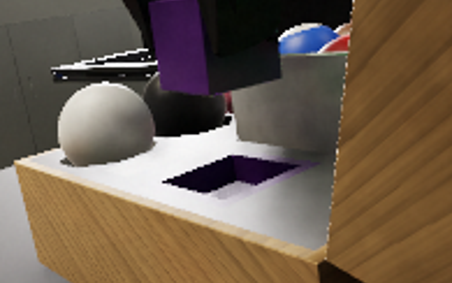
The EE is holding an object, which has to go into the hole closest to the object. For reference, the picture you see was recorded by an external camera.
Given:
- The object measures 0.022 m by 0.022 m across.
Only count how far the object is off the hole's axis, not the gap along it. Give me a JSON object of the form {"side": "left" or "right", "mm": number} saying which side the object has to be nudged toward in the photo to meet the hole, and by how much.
{"side": "left", "mm": 1.3}
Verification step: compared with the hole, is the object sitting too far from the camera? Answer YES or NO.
YES
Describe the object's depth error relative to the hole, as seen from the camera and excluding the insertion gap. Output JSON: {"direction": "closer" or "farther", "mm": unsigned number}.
{"direction": "farther", "mm": 5.8}
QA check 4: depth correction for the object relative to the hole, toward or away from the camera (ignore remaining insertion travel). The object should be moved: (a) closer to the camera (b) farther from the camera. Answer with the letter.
a
